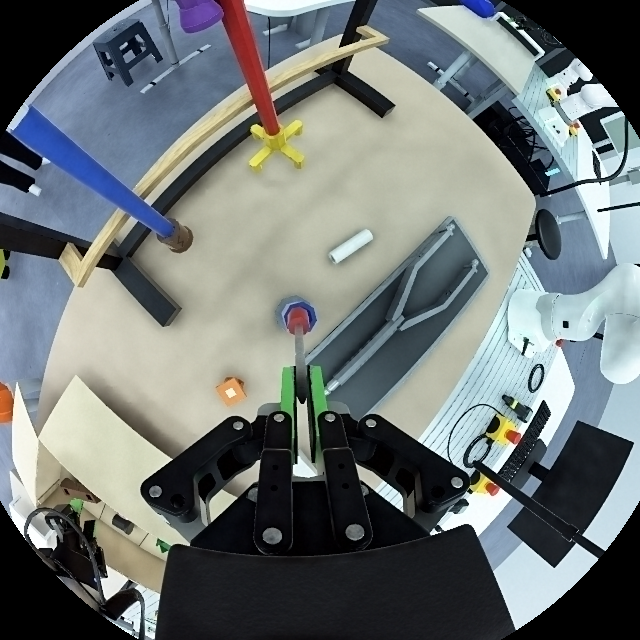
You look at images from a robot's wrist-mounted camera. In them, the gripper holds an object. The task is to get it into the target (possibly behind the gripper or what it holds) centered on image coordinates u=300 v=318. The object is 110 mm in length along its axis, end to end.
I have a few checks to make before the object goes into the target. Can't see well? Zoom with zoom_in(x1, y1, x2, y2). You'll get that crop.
zoom_in(250, 260, 350, 360)
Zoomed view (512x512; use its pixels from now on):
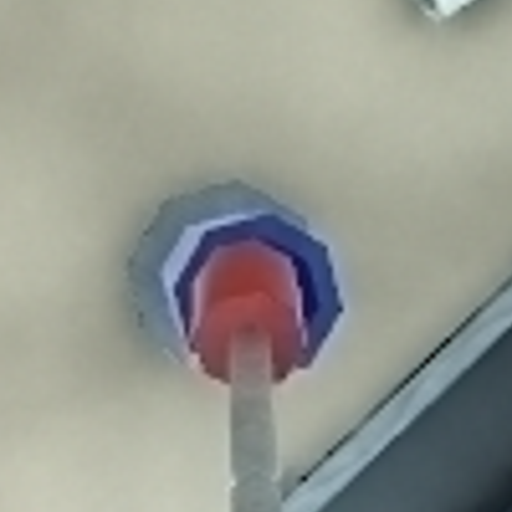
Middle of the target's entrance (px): (258, 298)
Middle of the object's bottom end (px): (247, 287)
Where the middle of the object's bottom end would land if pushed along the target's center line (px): (244, 285)
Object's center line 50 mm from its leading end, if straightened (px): (279, 304)
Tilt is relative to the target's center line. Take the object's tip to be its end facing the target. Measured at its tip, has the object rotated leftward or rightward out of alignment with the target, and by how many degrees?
Rightward, 4°
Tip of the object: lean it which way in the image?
Left
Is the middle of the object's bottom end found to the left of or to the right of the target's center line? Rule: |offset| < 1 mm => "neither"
Left
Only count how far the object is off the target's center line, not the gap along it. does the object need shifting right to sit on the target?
yes
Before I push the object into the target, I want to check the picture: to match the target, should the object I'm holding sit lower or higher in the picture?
lower
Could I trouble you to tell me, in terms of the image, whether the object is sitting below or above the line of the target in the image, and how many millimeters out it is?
Above, 2 mm
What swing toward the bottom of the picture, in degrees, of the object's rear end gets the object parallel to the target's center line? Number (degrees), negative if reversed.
-23
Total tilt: 24°
